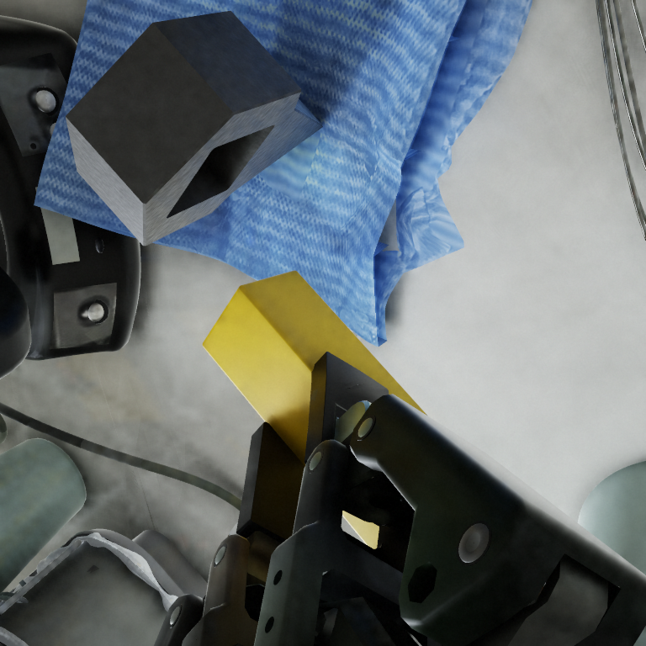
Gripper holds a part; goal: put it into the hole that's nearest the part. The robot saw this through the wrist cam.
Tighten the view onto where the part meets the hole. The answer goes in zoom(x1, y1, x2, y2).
zoom(20, 80, 370, 430)
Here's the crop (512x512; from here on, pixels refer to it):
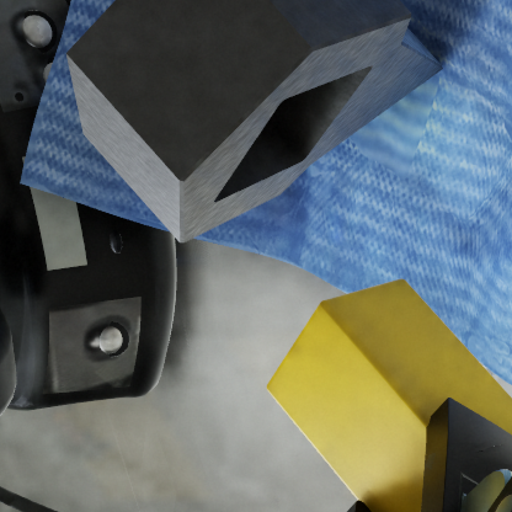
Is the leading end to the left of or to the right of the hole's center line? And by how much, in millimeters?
left, 21.4 mm
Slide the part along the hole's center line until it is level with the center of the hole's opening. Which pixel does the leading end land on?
(217, 200)
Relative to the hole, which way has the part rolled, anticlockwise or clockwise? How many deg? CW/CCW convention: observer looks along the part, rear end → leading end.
clockwise, 5°
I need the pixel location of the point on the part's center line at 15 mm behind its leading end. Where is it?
(379, 383)
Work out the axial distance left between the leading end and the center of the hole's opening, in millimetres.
36.9 mm
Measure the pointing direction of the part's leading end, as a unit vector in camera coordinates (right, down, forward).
[-0.64, -0.72, 0.26]
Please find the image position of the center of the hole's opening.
(294, 133)
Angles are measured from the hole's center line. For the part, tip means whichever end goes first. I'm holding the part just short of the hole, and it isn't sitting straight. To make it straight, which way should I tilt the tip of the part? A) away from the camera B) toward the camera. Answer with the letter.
B
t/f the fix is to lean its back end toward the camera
false
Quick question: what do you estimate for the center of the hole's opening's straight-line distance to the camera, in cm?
22.6 cm
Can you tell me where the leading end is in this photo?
(334, 330)
